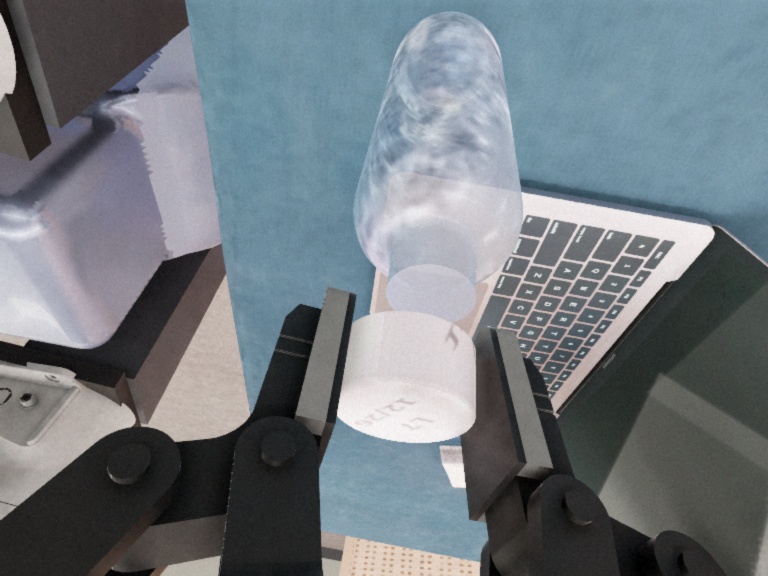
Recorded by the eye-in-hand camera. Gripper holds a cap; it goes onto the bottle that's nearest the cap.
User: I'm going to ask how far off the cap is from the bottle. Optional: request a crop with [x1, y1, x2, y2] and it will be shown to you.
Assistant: [230, 110, 560, 440]
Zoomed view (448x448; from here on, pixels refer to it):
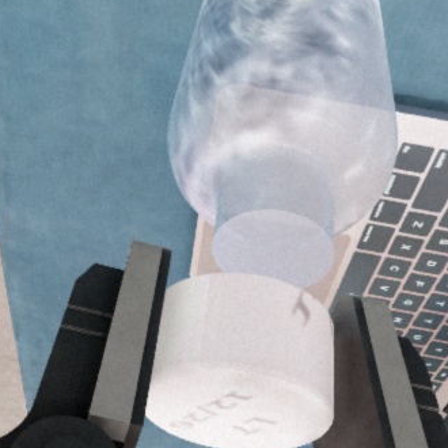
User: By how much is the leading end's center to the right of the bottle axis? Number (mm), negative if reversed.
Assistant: -4.4
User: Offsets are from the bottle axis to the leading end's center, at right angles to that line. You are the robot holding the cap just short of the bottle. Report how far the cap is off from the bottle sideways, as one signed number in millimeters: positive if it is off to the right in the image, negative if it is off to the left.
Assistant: -4.4 mm
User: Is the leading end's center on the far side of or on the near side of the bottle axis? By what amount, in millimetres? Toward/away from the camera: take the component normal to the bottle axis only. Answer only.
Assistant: Near side, 7.2 mm
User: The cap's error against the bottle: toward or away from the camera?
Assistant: Toward
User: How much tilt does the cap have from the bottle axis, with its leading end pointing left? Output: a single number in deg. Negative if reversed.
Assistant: 1
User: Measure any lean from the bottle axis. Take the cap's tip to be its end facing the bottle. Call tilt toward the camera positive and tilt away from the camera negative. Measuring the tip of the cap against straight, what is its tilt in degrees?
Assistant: +4°
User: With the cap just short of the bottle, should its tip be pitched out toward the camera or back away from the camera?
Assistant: Back away from the camera
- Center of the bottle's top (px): (272, 253)
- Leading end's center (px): (241, 324)
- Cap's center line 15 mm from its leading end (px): (233, 403)
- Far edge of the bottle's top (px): (267, 291)
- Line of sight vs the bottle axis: 48 deg
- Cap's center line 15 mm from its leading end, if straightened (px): (232, 400)
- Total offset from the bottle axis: 8.5 mm
